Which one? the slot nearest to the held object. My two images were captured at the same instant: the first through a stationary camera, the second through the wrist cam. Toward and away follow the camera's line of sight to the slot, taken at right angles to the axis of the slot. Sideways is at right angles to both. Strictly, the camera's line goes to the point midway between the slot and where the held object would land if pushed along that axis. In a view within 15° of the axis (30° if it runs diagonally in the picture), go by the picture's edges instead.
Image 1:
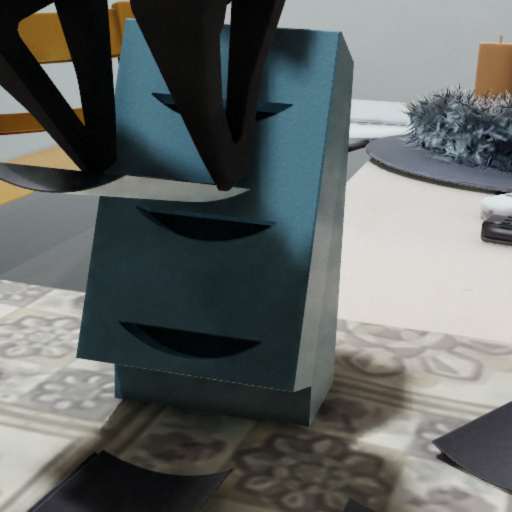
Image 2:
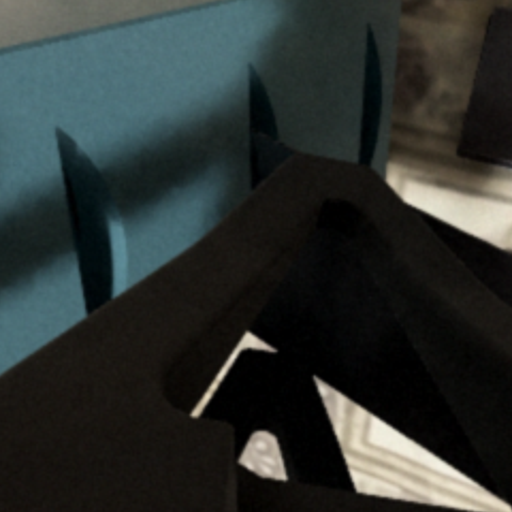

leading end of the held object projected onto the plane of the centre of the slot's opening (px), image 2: (230, 216)
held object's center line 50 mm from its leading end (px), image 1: (108, 184)
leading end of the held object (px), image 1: (184, 191)
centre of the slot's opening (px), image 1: (202, 227)
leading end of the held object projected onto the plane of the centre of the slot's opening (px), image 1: (189, 194)
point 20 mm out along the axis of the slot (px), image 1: (186, 220)

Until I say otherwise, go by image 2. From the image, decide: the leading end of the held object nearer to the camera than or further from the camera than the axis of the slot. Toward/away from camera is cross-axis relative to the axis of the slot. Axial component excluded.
nearer

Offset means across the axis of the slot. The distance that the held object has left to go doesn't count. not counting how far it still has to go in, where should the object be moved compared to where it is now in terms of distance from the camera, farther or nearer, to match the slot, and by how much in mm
farther, 4.3 mm
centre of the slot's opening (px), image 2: (265, 170)
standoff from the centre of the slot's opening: 5.6 mm

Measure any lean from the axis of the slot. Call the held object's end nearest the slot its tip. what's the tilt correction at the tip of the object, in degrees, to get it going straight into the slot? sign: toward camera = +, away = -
-12°

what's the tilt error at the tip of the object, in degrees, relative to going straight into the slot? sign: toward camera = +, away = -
+12°
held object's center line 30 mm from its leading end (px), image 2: (373, 297)
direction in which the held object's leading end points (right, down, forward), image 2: [-0.82, -0.39, 0.42]
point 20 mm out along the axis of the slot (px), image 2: (336, 202)
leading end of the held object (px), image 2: (248, 225)

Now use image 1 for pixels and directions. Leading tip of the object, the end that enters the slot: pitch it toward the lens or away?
Away

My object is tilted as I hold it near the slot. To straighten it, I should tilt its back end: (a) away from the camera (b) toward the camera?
b
